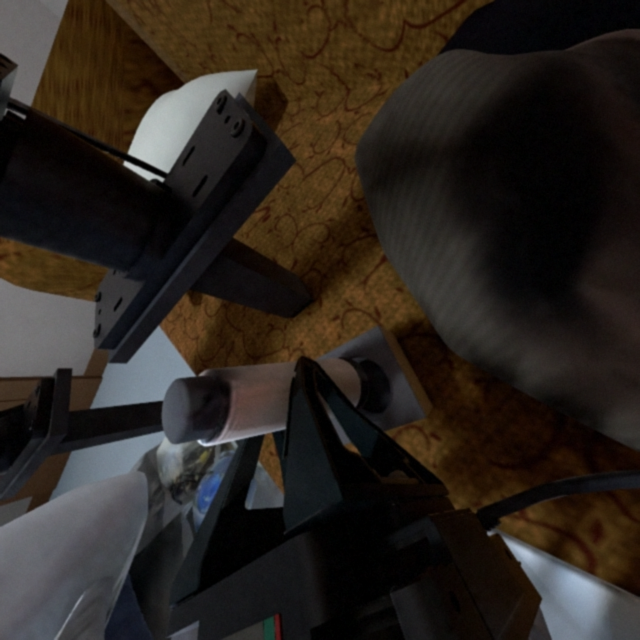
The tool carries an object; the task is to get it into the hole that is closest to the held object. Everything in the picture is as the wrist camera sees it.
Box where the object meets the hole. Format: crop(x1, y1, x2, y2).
crop(100, 300, 420, 620)
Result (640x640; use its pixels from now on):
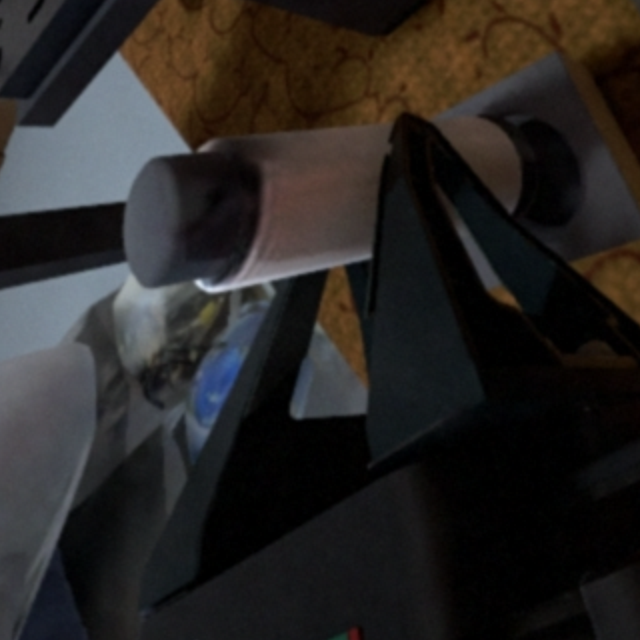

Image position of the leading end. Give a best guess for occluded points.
(484, 170)

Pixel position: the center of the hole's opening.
(519, 176)

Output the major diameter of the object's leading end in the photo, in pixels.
118

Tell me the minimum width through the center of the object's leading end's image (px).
98

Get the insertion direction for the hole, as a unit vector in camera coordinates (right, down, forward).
[0.52, 0.19, 0.84]

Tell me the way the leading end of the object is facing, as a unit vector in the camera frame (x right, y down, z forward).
[0.57, 0.16, 0.80]

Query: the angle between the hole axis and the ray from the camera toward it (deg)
21.6

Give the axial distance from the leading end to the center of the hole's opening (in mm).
2.1

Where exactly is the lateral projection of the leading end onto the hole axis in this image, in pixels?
(517, 176)

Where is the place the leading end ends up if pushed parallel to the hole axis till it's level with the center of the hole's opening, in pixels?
(486, 170)

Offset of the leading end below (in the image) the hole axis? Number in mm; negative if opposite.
-4.6

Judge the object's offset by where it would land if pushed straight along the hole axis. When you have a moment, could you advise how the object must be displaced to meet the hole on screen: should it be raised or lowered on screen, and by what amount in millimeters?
Lowered, 4.6 mm

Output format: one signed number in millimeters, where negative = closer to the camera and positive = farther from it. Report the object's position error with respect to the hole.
13.6

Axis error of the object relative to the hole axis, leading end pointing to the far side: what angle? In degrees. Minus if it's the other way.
-3.9

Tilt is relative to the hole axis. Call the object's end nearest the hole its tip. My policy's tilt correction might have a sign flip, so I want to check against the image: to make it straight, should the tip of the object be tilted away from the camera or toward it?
The tip should be tilted away from the camera.

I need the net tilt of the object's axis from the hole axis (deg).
3.9
